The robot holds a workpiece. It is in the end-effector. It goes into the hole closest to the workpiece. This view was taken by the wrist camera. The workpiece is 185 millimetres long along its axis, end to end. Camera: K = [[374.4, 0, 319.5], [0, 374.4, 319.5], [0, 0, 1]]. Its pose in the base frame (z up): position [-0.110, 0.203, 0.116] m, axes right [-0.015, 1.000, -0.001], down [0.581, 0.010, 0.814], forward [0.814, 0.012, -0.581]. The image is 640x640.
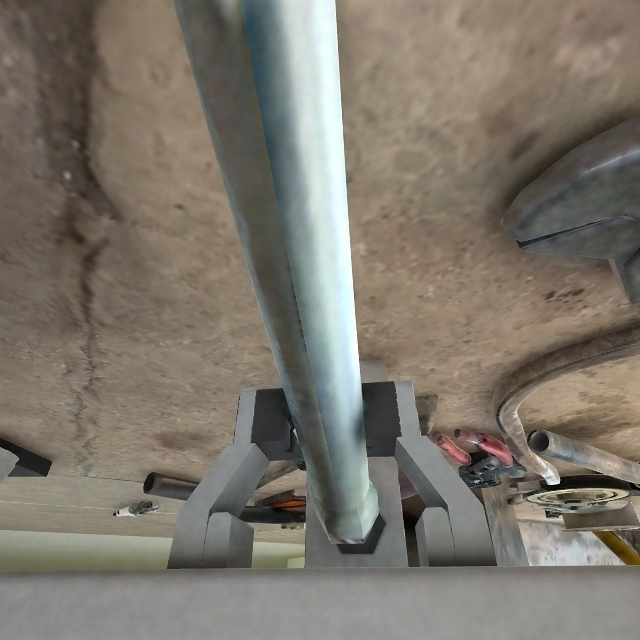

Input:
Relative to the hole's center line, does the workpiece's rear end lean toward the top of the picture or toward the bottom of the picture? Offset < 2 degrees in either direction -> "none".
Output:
up

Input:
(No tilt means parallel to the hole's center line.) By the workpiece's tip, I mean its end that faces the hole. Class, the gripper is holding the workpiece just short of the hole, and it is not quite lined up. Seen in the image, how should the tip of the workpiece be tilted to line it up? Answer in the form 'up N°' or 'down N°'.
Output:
up 13°

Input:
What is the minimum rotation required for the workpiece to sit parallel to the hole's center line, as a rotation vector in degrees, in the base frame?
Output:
[-2, 13, 0]

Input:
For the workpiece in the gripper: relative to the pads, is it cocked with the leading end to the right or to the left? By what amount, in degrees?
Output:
0 degrees

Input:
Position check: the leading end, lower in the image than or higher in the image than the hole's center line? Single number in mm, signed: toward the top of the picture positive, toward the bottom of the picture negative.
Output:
-0.5

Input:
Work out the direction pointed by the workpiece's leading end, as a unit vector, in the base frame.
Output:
[0.96, 0.13, 0.23]

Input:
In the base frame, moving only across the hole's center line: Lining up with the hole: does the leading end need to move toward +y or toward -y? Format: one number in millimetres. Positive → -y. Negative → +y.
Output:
-2.2
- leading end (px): [347, 514]
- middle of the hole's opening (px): [355, 521]
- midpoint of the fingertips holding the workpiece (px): [327, 389]
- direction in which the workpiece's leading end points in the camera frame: [0.12, 0.75, 0.65]
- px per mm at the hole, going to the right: 2.0

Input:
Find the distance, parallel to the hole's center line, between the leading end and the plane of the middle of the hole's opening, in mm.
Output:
Hard to tell when looking along the axis: probably 9 to 31 mm. A look from the side would help.
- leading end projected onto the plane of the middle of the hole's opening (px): [350, 522]
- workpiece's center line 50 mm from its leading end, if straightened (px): [337, 491]
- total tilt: 13 degrees
